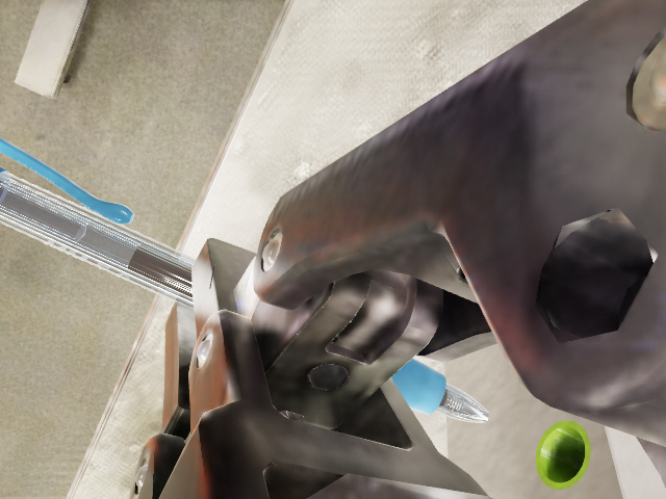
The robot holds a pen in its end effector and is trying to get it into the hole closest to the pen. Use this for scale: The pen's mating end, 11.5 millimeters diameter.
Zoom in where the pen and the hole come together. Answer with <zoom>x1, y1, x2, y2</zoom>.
<zoom>360, 199, 660, 499</zoom>
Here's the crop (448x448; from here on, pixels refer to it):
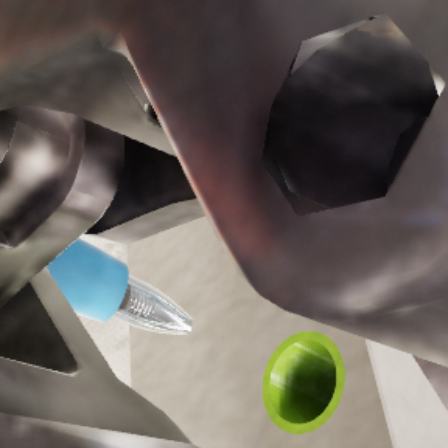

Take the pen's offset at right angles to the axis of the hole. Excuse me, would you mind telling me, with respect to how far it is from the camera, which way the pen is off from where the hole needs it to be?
Too far from the camera

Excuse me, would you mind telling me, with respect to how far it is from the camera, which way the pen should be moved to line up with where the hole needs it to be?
Nearer the camera

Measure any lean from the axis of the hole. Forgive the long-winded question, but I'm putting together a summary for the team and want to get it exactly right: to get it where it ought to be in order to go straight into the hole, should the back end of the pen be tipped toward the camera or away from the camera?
Toward

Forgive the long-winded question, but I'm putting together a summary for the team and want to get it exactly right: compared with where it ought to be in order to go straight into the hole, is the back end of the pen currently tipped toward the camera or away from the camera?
Away
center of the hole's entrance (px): [301, 381]
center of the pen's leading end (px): [187, 326]
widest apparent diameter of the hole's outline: 85 px
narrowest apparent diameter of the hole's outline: 65 px
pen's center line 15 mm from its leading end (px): [102, 286]
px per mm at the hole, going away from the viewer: 5.0
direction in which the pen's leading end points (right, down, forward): [0.89, 0.43, 0.15]
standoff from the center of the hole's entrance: 22.2 mm
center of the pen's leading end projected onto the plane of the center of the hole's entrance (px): [293, 377]
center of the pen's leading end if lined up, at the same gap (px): [194, 329]
